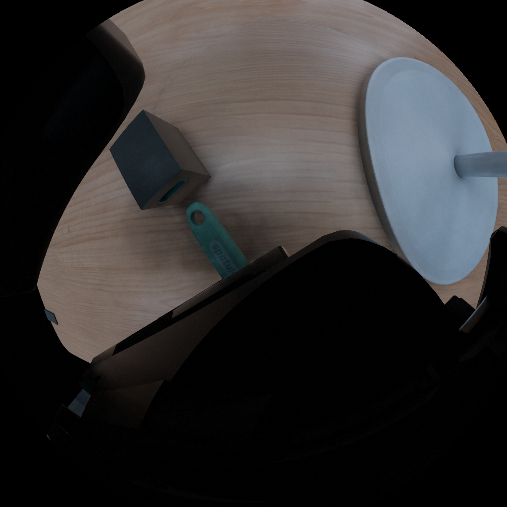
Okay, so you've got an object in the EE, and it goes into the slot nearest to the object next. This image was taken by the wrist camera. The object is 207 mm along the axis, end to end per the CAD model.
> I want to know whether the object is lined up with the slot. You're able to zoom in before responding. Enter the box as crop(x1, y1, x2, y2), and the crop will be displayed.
crop(150, 140, 270, 260)
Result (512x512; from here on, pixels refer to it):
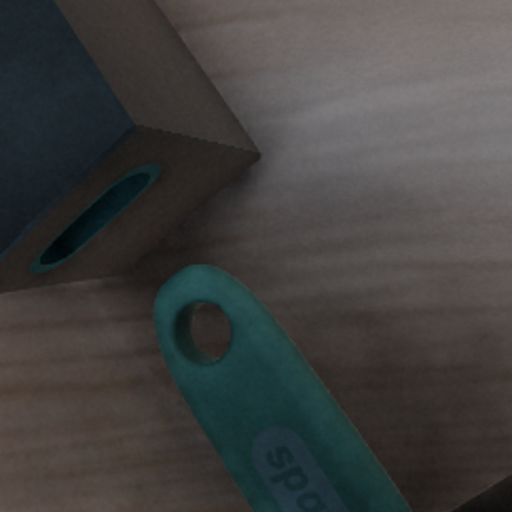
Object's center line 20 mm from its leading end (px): [263, 409]
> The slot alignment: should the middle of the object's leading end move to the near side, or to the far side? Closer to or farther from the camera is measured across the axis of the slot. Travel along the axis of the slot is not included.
Near side
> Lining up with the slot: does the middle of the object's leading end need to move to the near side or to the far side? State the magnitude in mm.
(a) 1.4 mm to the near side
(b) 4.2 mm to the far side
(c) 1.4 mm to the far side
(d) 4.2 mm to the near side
d
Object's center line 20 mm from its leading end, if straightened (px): [264, 408]
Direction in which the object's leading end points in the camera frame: [-0.54, -0.82, -0.18]
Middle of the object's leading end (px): [174, 275]
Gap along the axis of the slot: 10.7 mm
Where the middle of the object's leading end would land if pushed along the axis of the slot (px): [130, 207]
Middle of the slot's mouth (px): [93, 219]
